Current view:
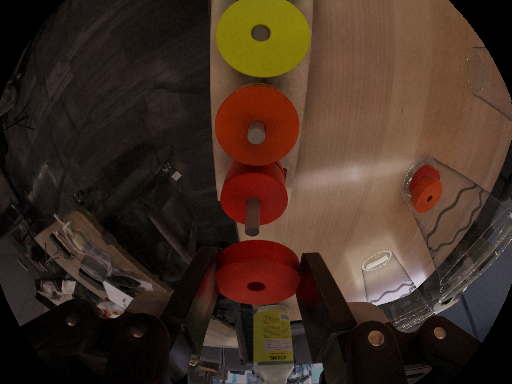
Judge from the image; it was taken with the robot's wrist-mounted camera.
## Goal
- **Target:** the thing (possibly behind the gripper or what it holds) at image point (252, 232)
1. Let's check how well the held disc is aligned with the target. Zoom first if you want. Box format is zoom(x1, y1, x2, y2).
zoom(190, 190, 340, 340)
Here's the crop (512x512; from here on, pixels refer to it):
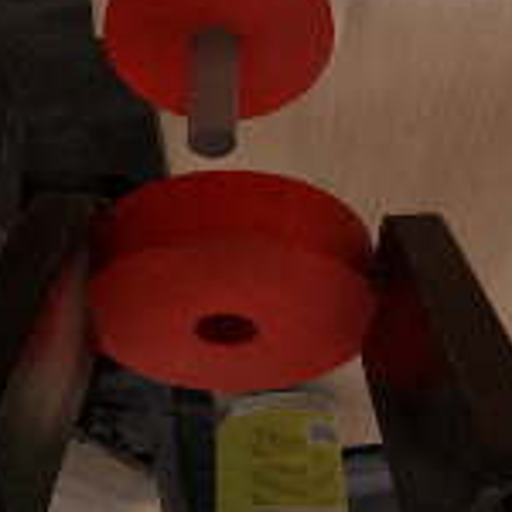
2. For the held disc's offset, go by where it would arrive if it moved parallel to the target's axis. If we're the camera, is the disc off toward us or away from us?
away from us
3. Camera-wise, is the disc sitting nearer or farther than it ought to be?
farther
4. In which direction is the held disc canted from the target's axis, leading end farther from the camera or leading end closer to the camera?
Farther
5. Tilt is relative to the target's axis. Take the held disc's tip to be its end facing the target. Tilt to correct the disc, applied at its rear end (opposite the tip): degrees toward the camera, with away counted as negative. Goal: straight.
-5°
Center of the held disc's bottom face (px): (231, 264)
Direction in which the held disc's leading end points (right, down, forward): [0.03, -0.51, 0.86]
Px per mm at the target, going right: 7.5
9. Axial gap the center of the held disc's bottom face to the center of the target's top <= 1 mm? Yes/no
No
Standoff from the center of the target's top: 13.5 mm
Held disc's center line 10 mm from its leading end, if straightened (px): (230, 333)
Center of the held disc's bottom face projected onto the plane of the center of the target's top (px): (232, 185)
